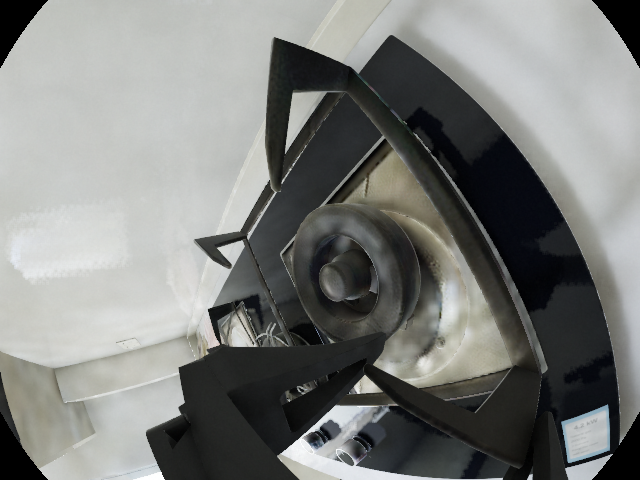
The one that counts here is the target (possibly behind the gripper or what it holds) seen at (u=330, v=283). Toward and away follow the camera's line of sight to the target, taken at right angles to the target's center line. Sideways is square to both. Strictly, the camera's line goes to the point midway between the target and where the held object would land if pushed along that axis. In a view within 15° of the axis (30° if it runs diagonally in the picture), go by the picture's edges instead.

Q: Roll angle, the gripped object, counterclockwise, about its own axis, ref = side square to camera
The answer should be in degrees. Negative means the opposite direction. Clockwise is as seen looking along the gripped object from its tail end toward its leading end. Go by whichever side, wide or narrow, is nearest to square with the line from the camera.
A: +7.2

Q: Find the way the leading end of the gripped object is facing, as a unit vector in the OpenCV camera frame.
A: [0.73, -0.17, 0.67]

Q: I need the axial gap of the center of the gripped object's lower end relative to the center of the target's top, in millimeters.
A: 6 mm

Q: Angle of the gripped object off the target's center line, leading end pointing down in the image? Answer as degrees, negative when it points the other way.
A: -1.1

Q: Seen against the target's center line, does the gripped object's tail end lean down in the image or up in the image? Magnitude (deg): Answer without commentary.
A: down, 1.1°

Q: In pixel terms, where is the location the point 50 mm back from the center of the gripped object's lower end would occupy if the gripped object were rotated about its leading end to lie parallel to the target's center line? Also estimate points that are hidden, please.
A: [278, 302]

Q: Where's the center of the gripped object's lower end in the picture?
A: [333, 282]

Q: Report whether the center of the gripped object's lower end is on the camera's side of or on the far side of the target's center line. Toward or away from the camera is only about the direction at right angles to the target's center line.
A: camera's side

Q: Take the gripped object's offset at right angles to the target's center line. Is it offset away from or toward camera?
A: Toward

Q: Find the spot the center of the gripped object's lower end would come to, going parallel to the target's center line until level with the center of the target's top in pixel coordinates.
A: [339, 279]
